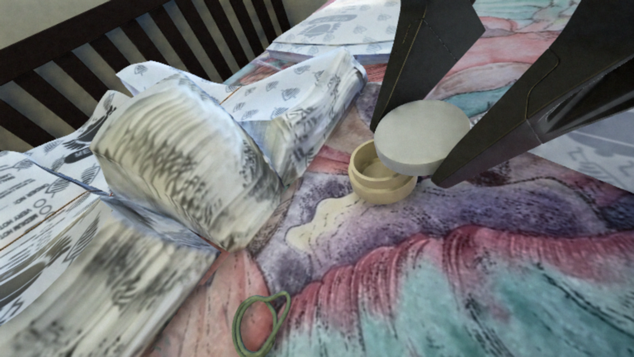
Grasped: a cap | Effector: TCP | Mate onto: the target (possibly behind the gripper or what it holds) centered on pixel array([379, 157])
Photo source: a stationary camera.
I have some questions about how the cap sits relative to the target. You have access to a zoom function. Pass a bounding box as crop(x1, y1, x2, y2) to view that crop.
crop(270, 60, 530, 320)
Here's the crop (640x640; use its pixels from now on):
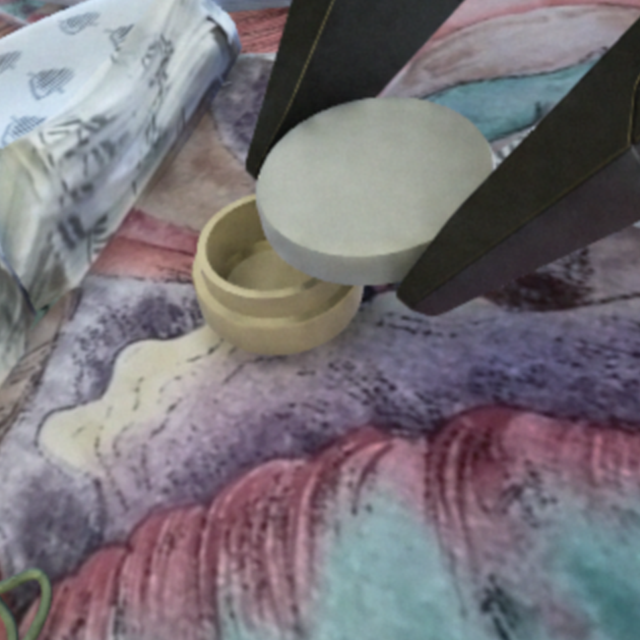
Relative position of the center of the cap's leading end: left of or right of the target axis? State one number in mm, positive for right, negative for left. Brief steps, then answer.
Leading end at [368, 200], target at [270, 240]
Gap along the axis ≈ 16.2 mm
Pushed straight on, it lands at [366, 259]
Its miss has a component of 94.5 px right
Scale that way ≈ 4.87 px/mm
Offset = 94.5 / 4.87 = 19.4 mm
=> 19.4
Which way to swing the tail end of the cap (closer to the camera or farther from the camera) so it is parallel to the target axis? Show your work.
If it were straight, the cap would be seen about 48° from end-on
It's seen about 42° from end-on
Its tail end leans 48 - 42 = 6° closer to the camera, so its leading end points farther from the camera
=> Farther
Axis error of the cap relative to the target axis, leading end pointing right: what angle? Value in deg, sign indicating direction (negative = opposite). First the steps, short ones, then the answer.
Leading end at [368, 200]
10 mm back along its center line: [365, 162]
If it were straight, that would be at [369, 158]
The difference has a component of 4.8 px left
At about 6.2 px/mm, that's 4.8 / 6.2 = 0.8 mm
Its tail end leans asin(0.8 / 10) = 5° that way, so its leading end points right
=> 5
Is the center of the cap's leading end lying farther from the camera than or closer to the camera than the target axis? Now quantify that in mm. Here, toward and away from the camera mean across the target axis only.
Closer, 7.8 mm
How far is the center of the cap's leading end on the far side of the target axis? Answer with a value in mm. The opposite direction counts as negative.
-7.8
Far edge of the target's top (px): [270, 190]
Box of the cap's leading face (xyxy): [262, 126, 491, 288]
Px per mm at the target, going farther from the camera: 3.2
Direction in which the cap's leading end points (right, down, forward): [0.37, 0.55, 0.75]
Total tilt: 7 degrees
